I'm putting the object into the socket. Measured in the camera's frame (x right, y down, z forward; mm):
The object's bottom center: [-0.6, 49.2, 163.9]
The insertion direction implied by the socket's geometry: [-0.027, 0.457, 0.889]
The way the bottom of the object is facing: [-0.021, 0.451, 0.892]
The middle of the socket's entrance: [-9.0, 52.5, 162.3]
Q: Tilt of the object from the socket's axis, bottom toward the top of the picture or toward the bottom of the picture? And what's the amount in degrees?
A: 0°
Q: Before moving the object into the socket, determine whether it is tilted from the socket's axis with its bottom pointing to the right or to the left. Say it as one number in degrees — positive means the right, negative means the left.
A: 0
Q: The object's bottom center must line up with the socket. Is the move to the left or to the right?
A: left
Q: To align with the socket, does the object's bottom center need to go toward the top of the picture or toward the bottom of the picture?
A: down
